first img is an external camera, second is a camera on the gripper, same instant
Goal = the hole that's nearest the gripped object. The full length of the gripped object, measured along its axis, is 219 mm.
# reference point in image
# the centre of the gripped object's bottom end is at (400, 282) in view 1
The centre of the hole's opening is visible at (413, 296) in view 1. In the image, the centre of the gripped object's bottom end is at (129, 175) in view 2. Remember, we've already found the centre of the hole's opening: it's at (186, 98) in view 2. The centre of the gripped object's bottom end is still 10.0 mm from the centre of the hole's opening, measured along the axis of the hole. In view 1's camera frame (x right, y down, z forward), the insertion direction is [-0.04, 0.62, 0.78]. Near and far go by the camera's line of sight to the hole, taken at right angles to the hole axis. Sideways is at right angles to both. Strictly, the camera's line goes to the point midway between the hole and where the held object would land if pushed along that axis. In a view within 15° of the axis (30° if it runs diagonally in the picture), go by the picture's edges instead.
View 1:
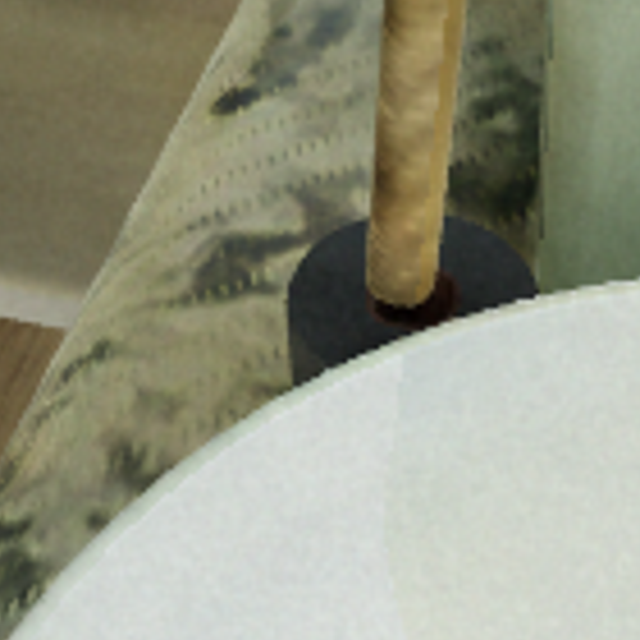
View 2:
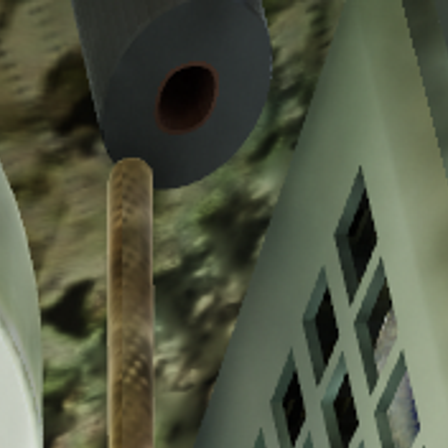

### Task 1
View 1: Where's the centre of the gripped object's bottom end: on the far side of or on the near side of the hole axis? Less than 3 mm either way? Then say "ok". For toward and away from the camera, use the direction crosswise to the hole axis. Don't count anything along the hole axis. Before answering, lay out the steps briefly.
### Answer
View 1: leading end at (400, 282), hole at (413, 296)
View 2: leading end at (129, 175), hole at (186, 98)
Let g be the gap along the axis, d the offset away from view 1's camera, and s the offset to the right in view 1
s ≈ -1.1 mm
In view 1 it looks 1.0 mm out along the axis: 0.72 g + 0.69 d = 1.0
In view 2 it looks -8.1 mm across the axis (right is positive): 0.94 d - 0.33 s = -8.1
Solving: g = 10.0 mm, d = -9.0 mm
=> near side
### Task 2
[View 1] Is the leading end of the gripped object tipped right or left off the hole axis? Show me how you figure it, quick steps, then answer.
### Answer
Leading end at (400, 282)
20 mm back along its center line: (416, 100)
If it were straight, that would be at (397, 60)
The difference has a component of 18.3 px right
At about 15.04 px/mm, that's 18.3 / 15.04 = 1.2 mm
Its back end leans asin(1.2 / 20) = 3° that way, so its leading end points left
=> left
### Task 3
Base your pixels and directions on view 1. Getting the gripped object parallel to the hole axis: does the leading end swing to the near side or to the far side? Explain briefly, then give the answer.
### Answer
If it were straight, the gripped object would be seen about 47° from end-on
It's seen about 36° from end-on
Its back end leans 47 - 36 = 11° to the near side, so its leading end points to the far side
=> near side
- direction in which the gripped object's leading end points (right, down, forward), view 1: [-0.11, 0.46, 0.88]
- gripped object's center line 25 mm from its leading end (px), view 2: (130, 372)
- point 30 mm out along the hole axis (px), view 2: (237, 311)
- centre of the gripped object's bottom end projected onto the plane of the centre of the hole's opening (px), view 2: (113, 105)
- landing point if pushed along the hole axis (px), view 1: (401, 375)
